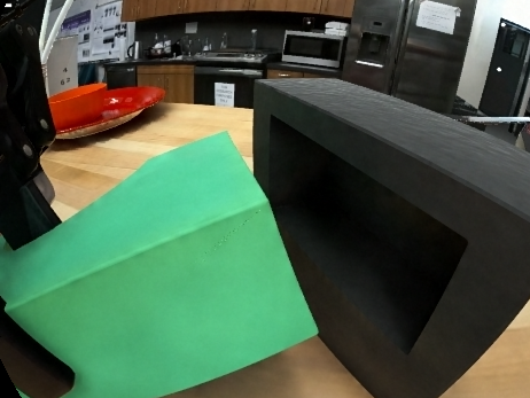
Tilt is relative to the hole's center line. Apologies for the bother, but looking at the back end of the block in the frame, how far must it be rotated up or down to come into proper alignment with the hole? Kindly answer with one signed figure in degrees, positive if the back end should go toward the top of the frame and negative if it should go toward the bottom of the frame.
+5°
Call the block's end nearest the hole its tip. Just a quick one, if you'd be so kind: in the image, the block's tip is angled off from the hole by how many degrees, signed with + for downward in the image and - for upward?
-5°
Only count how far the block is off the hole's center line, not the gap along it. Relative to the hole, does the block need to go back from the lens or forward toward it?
Forward toward the lens, 12 mm.
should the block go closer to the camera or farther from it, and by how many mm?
closer to the camera, 12 mm
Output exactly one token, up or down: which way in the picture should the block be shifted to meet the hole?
down
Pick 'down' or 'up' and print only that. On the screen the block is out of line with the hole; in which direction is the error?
up
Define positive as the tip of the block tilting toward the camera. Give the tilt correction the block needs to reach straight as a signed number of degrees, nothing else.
-15
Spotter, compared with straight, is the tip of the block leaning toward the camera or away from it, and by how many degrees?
Toward the camera, 15°
